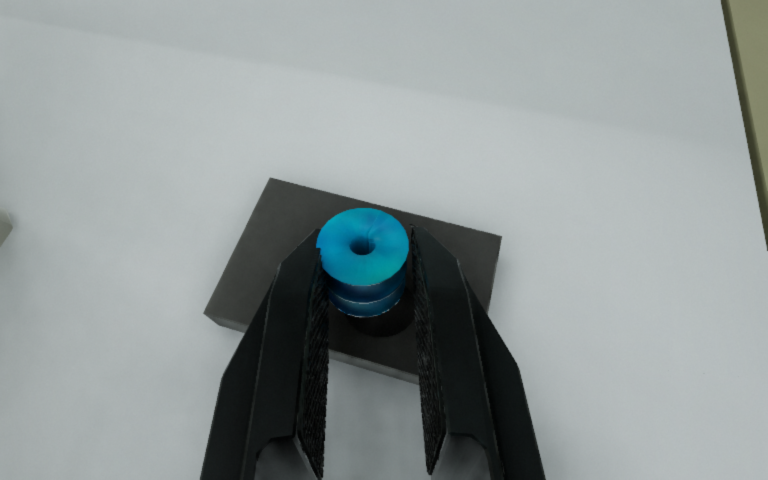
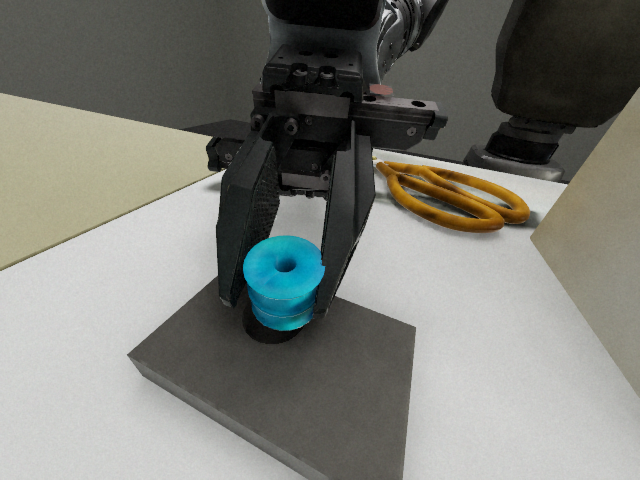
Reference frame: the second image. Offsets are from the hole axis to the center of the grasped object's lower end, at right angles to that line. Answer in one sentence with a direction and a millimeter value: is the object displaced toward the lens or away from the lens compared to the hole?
It is displaced 2.4 mm toward the lens.
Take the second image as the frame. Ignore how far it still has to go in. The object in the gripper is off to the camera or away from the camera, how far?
To the camera, 2.4 mm.
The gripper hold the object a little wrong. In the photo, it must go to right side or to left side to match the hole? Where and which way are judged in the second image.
Left side
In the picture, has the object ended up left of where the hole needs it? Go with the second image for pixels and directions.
No
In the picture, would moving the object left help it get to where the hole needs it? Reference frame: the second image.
Yes
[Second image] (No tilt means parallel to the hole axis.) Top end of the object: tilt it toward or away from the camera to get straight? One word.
away
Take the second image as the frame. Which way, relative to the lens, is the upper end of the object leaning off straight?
Toward the lens
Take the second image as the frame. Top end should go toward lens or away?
away
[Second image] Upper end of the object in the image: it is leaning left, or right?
left
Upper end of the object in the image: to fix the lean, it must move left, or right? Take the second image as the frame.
right
